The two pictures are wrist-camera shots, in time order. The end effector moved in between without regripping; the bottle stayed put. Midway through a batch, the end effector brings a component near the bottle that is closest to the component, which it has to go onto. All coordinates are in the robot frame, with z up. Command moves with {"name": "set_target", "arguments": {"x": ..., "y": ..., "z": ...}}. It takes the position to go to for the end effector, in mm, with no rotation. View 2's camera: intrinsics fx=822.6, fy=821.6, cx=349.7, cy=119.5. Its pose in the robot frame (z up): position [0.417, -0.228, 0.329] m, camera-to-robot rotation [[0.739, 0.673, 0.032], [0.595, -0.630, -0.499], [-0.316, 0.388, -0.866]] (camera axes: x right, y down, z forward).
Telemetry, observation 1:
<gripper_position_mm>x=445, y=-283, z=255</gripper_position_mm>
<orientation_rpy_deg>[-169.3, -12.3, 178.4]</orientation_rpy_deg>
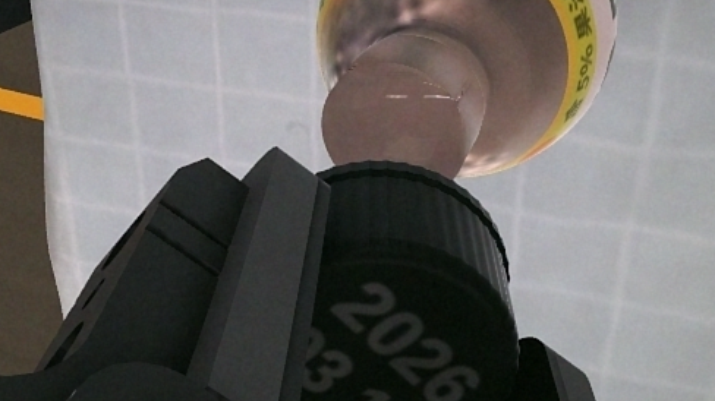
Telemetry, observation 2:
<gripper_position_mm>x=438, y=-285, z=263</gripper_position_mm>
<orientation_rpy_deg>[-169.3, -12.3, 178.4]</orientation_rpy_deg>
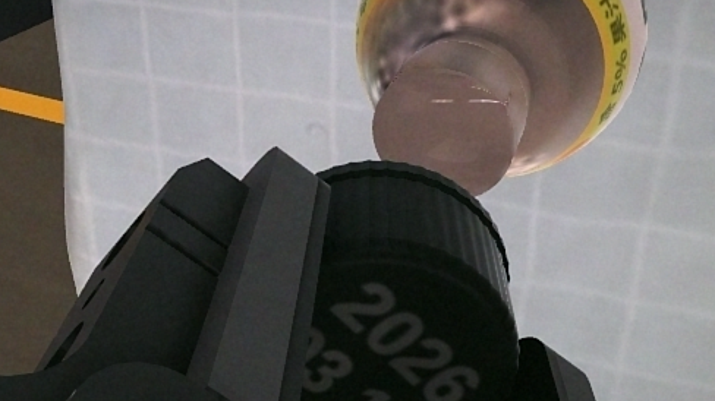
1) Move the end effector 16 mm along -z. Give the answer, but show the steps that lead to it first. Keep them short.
Now at x=438, y=-285, z=263
Move by x=0, y=0, z=-16
x: 438 + 0 = 438
y: -285 + 0 = -285
z: 263 - 16 = 247
Final answer: {"name": "set_target", "arguments": {"x": 438, "y": -285, "z": 247}}
